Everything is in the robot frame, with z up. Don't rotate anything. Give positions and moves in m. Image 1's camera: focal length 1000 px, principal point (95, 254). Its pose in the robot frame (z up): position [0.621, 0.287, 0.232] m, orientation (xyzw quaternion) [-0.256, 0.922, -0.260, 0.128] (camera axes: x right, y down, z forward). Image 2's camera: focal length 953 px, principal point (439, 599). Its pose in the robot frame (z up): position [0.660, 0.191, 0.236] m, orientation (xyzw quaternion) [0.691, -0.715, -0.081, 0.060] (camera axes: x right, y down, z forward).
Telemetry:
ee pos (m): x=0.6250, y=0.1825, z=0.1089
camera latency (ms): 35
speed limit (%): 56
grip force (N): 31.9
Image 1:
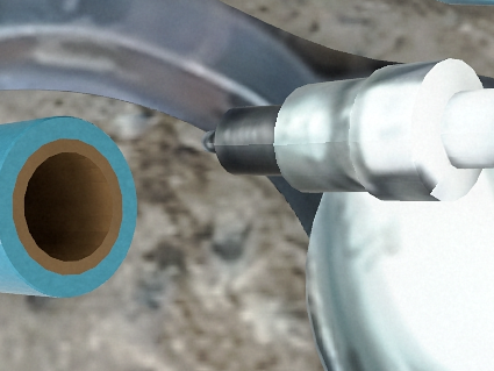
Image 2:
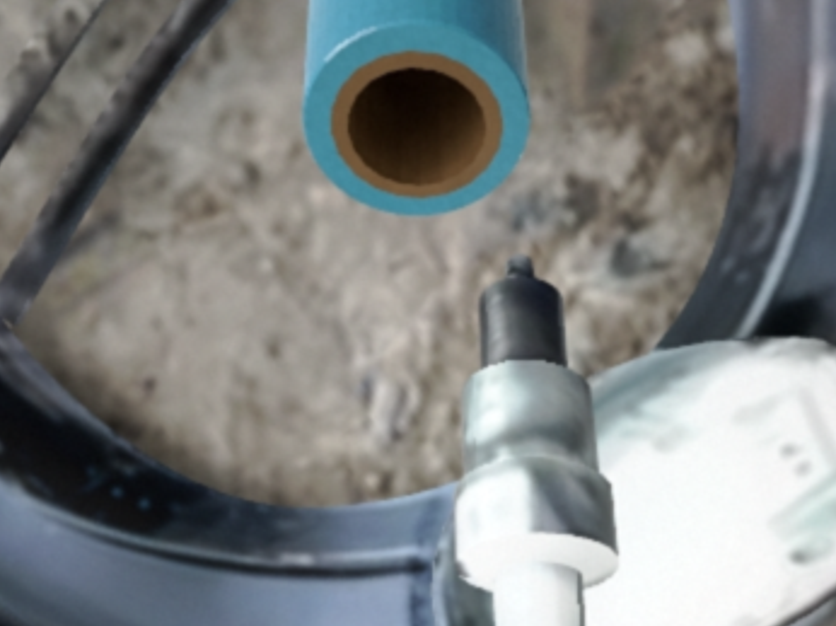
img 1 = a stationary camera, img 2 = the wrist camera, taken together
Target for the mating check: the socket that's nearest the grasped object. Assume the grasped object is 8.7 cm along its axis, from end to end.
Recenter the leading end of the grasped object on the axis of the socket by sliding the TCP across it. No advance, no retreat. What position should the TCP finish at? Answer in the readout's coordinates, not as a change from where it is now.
x=0.6244, y=0.1978, z=0.1080
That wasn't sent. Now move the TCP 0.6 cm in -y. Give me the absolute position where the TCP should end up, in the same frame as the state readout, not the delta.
x=0.6250, y=0.1765, z=0.1089
